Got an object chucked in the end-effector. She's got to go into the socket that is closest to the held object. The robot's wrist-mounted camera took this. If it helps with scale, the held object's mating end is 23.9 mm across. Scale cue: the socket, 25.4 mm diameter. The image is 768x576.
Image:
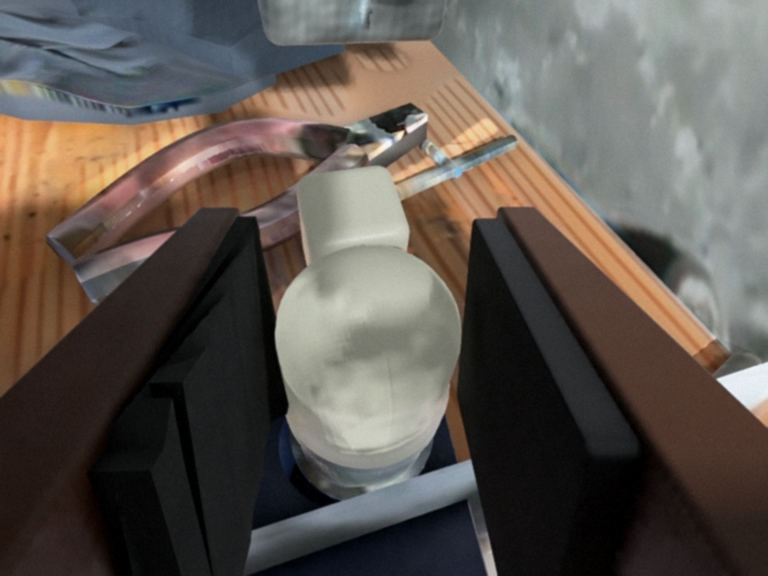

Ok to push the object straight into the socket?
No. Tilt the object's upper end 9.1 deg away from the viewer, pivoting on its lower end. Shift the object 2 mm to the left and 2 mm away from the viewer. Then guide it straight in.
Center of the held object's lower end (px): (362, 428)
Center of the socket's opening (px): (349, 439)
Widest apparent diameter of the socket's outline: 140 px
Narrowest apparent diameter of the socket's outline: 131 px
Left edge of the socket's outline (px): (279, 436)
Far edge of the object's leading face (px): (364, 363)
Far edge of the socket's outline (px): (353, 378)
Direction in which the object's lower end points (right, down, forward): [-0.06, 0.53, 0.84]
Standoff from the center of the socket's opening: 8 mm
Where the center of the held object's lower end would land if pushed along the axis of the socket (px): (360, 447)
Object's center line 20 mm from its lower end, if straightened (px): (366, 363)
